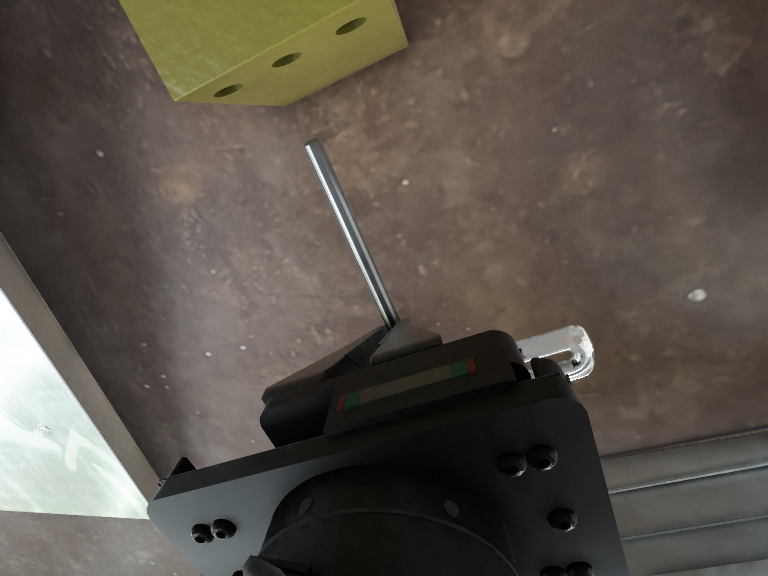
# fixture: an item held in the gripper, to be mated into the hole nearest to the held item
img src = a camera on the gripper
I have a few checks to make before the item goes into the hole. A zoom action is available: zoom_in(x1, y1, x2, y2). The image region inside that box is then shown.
zoom_in(190, 20, 420, 250)
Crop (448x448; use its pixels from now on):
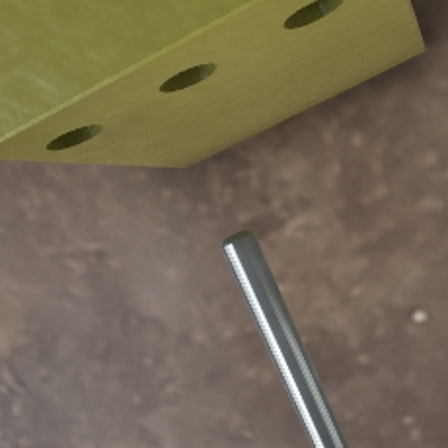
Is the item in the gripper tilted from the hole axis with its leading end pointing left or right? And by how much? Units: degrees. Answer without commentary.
left, 1°
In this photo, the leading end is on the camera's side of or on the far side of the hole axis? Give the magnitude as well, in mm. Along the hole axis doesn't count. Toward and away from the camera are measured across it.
far side, 2.4 mm
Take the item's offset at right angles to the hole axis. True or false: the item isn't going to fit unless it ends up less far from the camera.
True
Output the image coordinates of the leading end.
[234, 234]
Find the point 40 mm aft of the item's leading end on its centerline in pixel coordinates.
[318, 417]
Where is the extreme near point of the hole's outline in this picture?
[185, 69]
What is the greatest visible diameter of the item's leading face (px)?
37 px
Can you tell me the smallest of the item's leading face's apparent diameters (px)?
2 px
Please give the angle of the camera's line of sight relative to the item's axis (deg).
87°
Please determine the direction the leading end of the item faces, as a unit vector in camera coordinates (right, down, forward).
[-0.38, -0.86, -0.35]
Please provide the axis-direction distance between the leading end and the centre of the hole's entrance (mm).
26.8 mm
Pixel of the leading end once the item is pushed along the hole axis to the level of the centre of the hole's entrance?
[171, 89]
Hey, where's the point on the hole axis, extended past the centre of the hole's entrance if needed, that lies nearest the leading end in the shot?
[252, 226]
